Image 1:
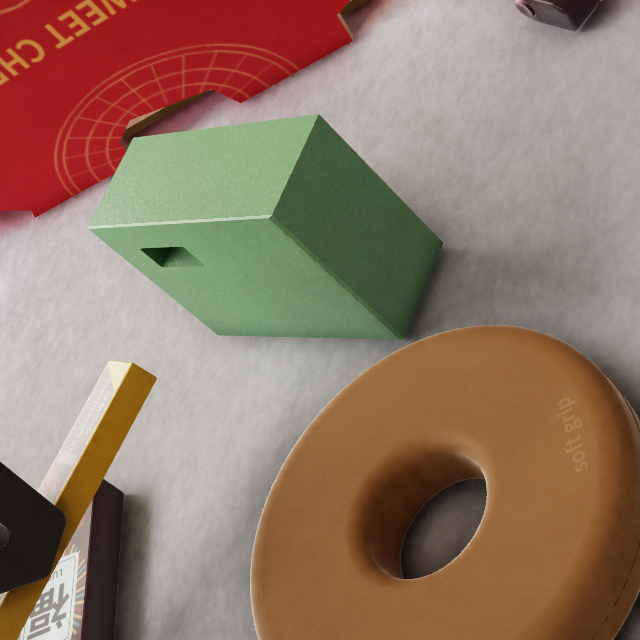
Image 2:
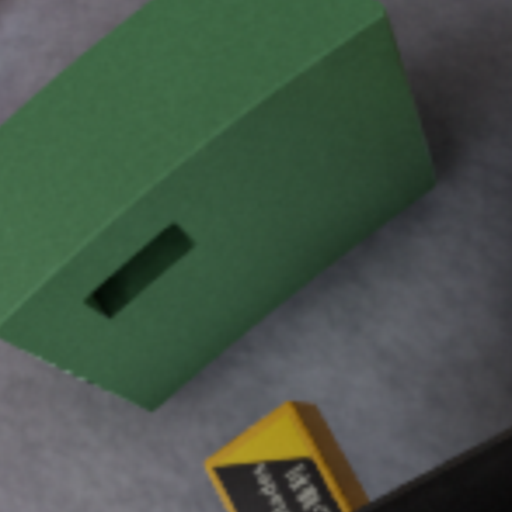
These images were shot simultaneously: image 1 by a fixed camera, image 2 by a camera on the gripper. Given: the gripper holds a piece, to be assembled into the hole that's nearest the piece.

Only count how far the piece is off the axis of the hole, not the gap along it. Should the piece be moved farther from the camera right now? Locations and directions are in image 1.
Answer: No
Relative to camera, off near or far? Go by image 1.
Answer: Far
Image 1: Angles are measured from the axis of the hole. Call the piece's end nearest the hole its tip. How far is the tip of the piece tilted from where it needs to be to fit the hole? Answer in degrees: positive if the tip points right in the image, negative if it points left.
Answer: +3°
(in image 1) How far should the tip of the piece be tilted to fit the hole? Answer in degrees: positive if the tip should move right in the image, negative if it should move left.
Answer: -3°
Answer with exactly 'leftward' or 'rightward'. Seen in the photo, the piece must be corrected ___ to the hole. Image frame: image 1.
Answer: leftward
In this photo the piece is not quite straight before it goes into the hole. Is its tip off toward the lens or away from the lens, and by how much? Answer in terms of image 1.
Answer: Toward the lens, 9°
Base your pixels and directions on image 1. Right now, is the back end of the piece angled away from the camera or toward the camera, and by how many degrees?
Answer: Away from the camera, 9 degrees
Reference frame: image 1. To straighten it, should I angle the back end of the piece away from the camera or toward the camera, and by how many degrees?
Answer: Toward the camera, 9 degrees
